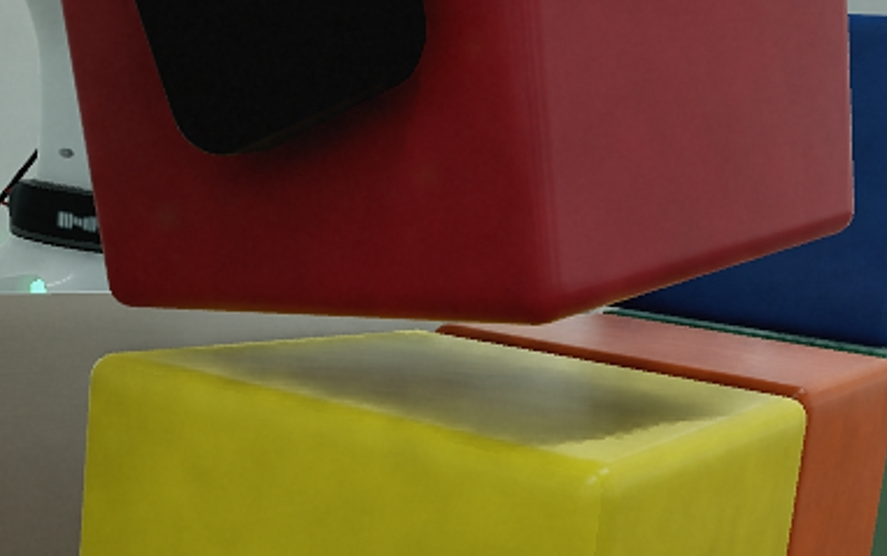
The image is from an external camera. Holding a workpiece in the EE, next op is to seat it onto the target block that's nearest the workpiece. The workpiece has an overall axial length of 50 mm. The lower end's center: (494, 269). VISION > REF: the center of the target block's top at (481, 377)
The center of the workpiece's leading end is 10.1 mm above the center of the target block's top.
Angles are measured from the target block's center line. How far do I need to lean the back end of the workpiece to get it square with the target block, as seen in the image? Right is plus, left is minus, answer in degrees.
12°
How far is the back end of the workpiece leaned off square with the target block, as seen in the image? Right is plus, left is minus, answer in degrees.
-12°
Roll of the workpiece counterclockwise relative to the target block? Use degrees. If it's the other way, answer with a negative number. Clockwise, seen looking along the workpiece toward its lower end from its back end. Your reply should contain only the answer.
-9
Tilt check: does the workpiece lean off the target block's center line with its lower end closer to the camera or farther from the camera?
Farther
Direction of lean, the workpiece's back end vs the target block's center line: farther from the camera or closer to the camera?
Closer
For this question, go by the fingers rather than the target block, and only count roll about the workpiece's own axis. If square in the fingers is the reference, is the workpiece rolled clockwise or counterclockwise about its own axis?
Clockwise
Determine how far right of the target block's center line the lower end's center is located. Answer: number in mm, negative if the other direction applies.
0.1
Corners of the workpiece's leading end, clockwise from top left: (104, 310), (468, 236), (860, 231), (545, 332)
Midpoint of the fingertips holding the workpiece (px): (525, 133)
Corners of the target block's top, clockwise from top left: (82, 350), (413, 326), (812, 399), (608, 471)
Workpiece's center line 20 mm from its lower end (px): (472, 45)
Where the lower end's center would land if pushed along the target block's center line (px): (482, 377)
